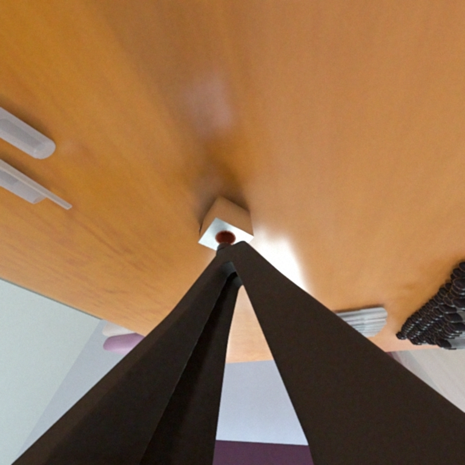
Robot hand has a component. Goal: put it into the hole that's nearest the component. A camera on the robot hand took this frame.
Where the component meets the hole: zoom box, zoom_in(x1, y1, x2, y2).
zoom_in(190, 190, 290, 290)
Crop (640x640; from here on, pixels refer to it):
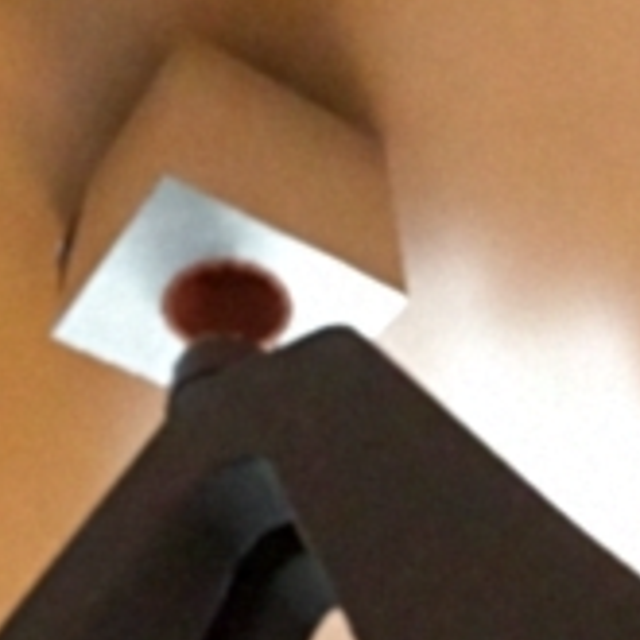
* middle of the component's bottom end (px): [224, 371]
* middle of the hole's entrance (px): [227, 309]
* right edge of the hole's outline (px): [286, 312]
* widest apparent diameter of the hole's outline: 115 px
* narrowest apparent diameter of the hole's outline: 85 px
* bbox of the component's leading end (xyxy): [170, 327, 278, 414]
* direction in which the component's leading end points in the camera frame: [0.00, -0.51, 0.86]
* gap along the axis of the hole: 3.3 mm
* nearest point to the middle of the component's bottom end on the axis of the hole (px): [226, 337]
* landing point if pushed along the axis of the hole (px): [226, 343]
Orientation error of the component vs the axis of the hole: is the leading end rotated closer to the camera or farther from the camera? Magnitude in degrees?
farther, 10°
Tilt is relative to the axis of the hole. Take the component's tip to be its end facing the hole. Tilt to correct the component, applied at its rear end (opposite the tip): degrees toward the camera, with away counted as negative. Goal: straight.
-10°
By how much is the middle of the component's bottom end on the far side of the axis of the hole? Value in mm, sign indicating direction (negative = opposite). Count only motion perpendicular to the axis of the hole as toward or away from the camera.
4.0
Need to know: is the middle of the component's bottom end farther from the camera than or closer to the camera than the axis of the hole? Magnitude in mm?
farther, 4.0 mm
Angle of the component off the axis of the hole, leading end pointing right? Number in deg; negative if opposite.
1
